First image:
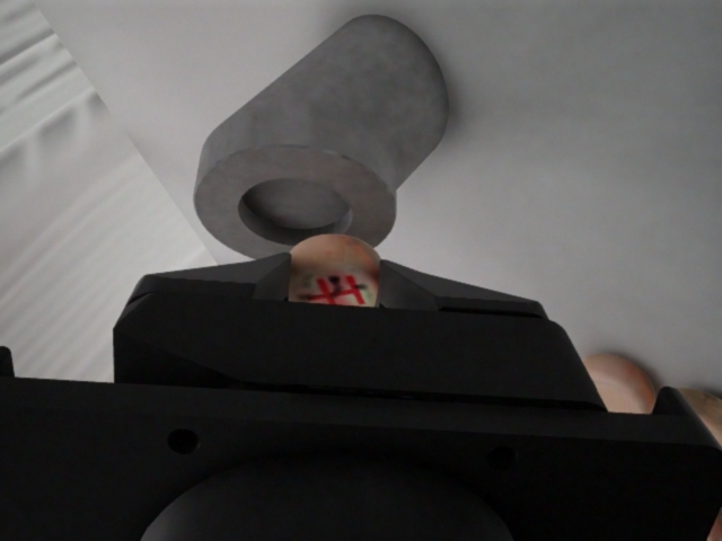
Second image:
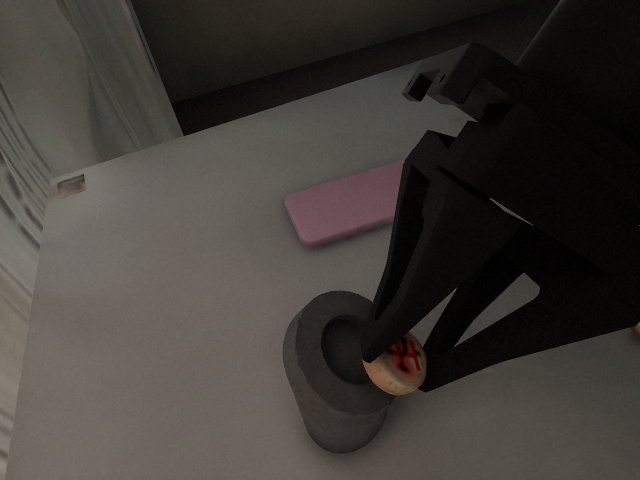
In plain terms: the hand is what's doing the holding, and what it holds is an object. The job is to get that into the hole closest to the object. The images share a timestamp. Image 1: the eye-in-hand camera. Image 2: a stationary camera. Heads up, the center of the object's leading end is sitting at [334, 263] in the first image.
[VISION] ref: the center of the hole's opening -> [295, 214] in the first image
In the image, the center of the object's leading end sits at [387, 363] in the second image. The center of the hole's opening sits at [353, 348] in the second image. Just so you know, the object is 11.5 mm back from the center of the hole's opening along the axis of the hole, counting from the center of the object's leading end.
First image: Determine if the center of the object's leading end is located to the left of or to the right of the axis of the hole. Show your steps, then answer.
Leading end at [334, 263], hole at [295, 214]
Gap along the axis ≈ 11.5 mm
Pushed straight in, it lands at [336, 228]
Its miss has a component of 41.5 px to the right
Scale that way ≈ 3.64 px/mm
Offset = 41.5 / 3.64 = 11.4 mm
Answer: Right
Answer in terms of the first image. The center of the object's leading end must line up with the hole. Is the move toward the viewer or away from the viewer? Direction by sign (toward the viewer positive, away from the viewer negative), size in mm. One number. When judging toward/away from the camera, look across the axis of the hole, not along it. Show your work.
The first image: leading end at [334, 263], hole at [295, 214]
The second image: leading end at [387, 363], hole at [353, 348]
Let g be the gap along the axis, d the offset away from the first image's camera, and s the offset to the right in the first image
s ≈ 11.4 mm
In the first image it looks 12.3 mm out along the axis: 0.81 g + 0.59 d - 0.02 s = 12.3
In the second image it looks 8.7 mm out along the axis: 0.58 g - 0.65 d + 0.5 s = 8.7
Solving: g = 11.4 mm, d = 5.6 mm
Answer: 5.6
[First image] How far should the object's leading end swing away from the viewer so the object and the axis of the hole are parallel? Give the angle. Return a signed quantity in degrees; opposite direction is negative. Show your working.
If it were straight, the object would be seen about 58° from end-on
It's seen about 50° from end-on
Its rear end leans 58 - 50 = 8° toward the viewer, so its leading end points away from the viewer
Answer: -8
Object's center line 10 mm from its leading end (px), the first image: [333, 293]
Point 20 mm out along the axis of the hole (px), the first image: [290, 277]
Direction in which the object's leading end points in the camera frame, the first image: [0.01, -0.77, 0.63]
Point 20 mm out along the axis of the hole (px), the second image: [378, 332]
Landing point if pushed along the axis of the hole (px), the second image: [372, 371]
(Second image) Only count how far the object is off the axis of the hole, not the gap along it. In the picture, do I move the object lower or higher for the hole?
Move it higher in the picture.
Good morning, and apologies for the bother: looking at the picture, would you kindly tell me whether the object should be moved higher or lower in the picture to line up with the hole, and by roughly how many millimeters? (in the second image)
Higher, by 12.2 mm
